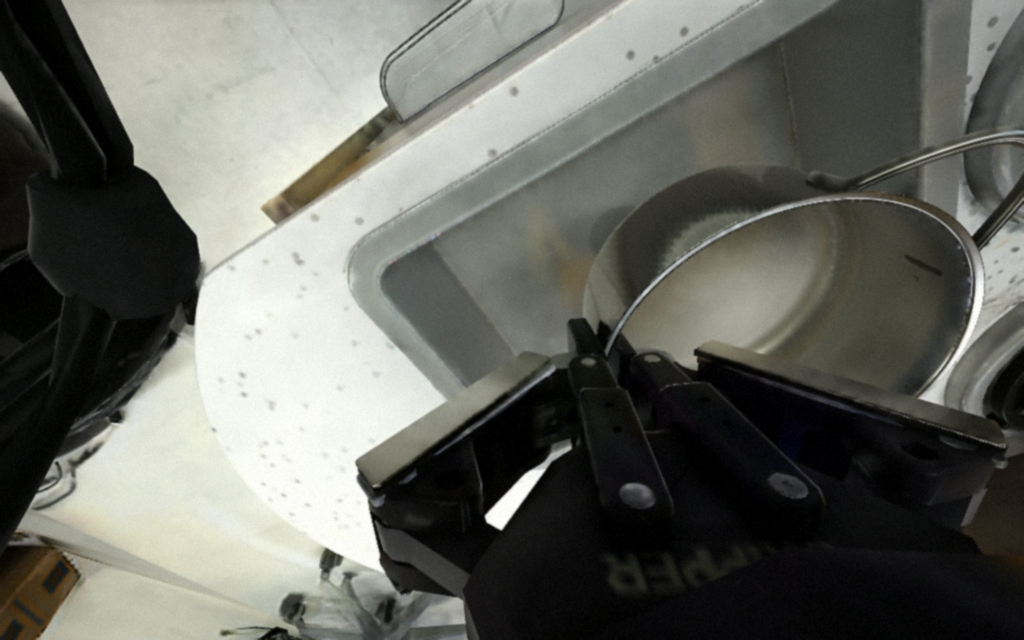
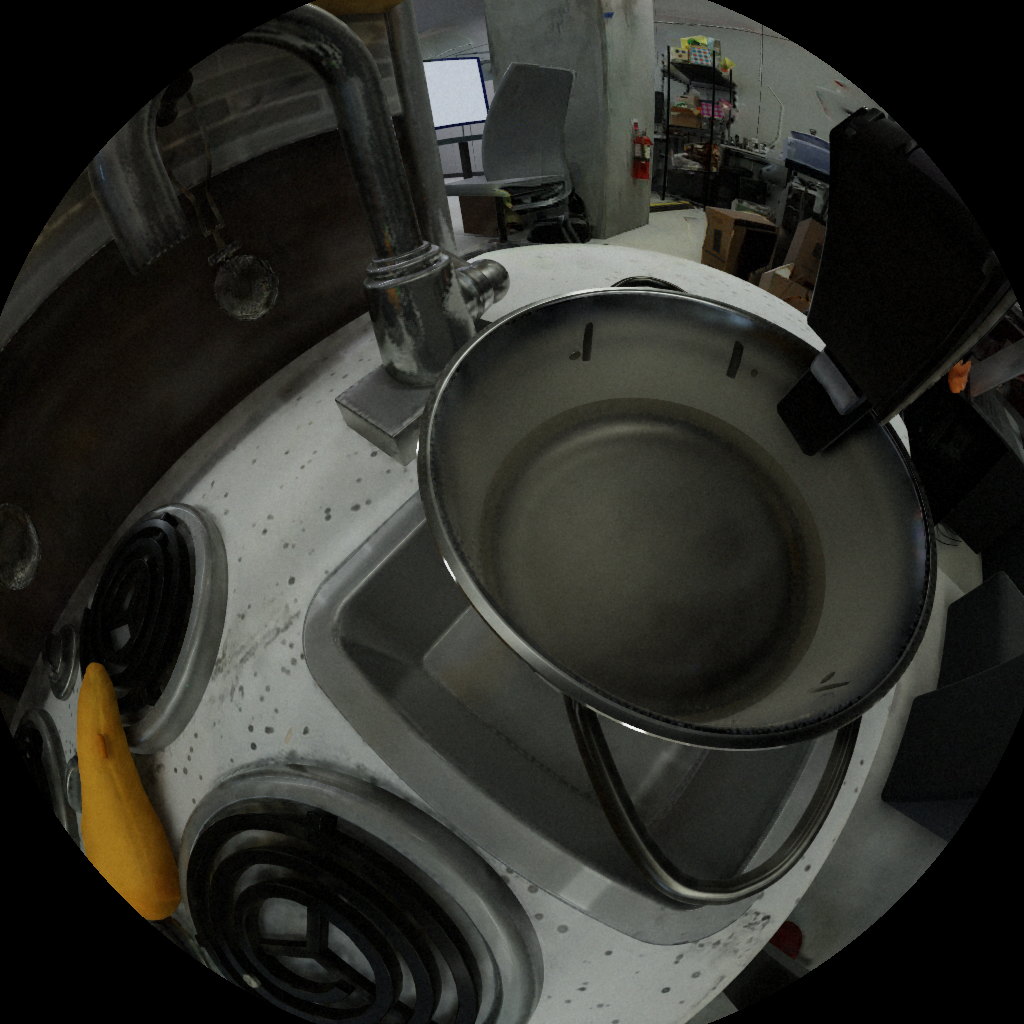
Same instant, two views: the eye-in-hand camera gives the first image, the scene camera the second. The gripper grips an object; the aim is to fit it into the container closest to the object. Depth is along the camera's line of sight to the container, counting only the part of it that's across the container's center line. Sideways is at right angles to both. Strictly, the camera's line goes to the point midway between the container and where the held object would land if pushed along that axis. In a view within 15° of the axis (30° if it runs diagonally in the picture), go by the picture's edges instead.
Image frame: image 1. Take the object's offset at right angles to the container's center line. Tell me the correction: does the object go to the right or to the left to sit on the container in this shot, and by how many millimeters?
To the left, 16.9 millimeters
